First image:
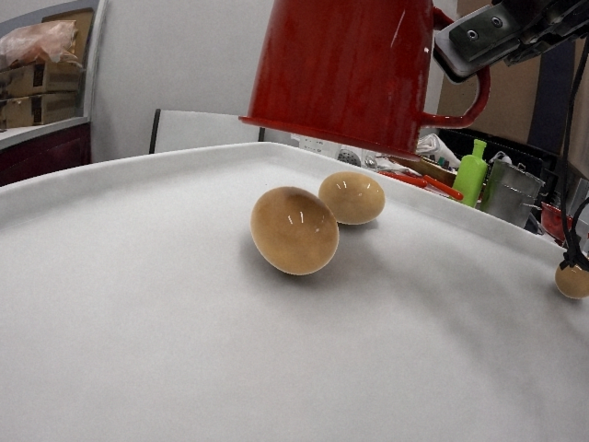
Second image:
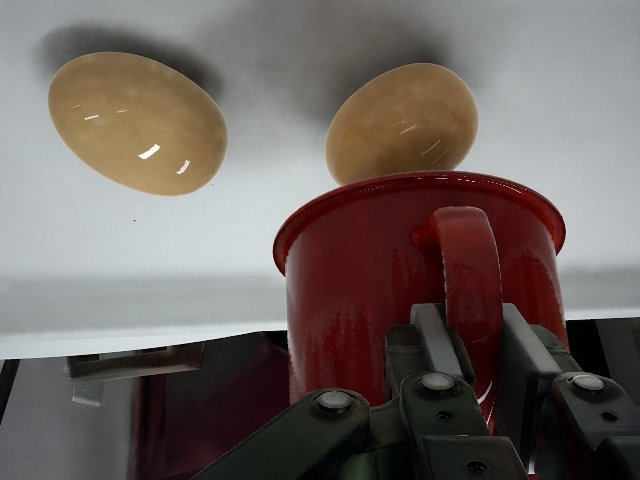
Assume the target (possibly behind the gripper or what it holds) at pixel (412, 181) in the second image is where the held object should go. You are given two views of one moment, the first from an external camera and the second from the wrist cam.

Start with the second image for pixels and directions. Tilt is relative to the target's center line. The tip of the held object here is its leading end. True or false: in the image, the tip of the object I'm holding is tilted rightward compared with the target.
True
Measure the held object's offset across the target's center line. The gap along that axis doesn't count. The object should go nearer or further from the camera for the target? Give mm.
Further, 10 mm.
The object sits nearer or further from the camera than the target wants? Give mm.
Nearer, 10 mm.
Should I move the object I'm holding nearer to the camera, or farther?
I should move it farther.
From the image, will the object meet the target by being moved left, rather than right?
No
